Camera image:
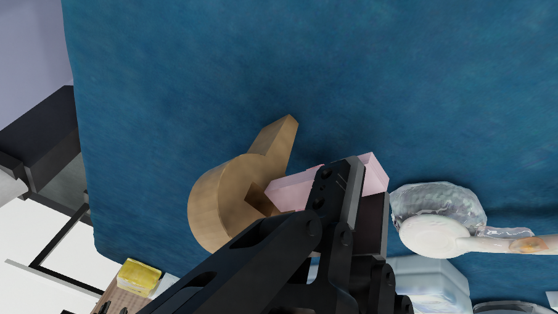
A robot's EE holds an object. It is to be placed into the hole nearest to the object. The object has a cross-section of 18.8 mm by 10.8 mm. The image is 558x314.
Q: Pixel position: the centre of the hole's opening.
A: [261, 200]
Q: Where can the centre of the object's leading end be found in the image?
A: [276, 196]
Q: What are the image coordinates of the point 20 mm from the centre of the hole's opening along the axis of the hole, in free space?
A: [282, 193]
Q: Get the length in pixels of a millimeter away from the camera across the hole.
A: 1.2
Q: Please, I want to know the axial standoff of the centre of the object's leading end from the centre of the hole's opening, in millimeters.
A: 2.8
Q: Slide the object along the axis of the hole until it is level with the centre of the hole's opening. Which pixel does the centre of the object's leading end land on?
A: [273, 197]
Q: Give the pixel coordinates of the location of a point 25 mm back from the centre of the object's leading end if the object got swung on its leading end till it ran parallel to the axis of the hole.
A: [303, 188]
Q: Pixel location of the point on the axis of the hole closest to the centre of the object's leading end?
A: [263, 199]
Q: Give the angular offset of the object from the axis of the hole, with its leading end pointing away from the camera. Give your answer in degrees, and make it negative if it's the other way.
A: 0.0
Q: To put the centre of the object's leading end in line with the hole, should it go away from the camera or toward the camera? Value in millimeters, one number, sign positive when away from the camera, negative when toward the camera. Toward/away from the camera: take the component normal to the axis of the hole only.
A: -11.0
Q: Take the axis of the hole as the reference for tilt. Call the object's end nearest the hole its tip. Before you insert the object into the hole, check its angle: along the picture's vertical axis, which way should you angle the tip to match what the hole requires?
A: Down
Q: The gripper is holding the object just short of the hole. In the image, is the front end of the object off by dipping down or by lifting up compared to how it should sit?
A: up
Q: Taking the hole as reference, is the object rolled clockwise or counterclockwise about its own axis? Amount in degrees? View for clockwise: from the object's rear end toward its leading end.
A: 10.4 degrees clockwise
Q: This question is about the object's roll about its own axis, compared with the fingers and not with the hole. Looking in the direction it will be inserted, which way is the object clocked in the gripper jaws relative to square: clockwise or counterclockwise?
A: Clockwise
